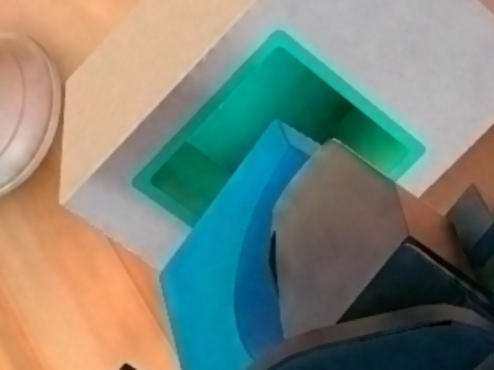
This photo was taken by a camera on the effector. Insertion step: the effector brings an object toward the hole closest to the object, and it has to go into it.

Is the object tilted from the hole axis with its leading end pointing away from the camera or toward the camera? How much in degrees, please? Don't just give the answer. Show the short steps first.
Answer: If it were straight, the object would be seen about 34° from end-on
It's seen about 33° from end-on
Its rear end leans 34 - 33 = 1° toward the camera, so its leading end points away from the camera
Answer: Away, 1°
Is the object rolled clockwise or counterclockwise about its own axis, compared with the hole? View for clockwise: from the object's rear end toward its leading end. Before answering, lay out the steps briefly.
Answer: Across its leading end, its midline runs from (234, 315) to (350, 161)
Matched to the hole, that would run from (226, 310) to (358, 166)
So it's rolled about 6° counterclockwise
Answer: Counterclockwise
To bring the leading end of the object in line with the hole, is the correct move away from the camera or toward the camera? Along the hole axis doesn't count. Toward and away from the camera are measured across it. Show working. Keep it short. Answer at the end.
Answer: Leading end at (291, 239), hole at (281, 166)
Gap along the axis ≈ 16.8 mm
Pushed straight in, it lands at (276, 182)
Its miss has a component of 14.5 px away from the camera
Scale that way ≈ 5.35 px/mm
Offset = 14.5 / 5.35 = 2.7 mm
Answer: Toward
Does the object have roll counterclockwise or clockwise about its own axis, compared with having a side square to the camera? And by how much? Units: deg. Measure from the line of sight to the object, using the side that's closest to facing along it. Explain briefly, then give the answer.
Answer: Across its leading end, its midline runs from (234, 315) to (350, 161)
Square to the camera, that would run from (200, 281) to (382, 196)
So it's rolled about 32° counterclockwise
Answer: Counterclockwise, 32°
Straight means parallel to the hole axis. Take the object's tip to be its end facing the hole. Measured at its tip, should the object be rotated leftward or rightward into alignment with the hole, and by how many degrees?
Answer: Rightward, 5°
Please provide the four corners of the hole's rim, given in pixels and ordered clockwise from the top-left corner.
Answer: (278, 44), (411, 151), (283, 277), (147, 181)
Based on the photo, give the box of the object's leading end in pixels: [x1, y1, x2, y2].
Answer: [155, 115, 423, 352]
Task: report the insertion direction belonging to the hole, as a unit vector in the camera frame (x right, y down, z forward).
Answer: [-0.17, -0.40, 0.90]
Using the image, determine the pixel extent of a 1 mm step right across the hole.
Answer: 6.2
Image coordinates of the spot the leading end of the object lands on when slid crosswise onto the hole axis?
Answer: (296, 221)
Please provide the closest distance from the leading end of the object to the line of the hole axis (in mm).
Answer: 3.0 mm
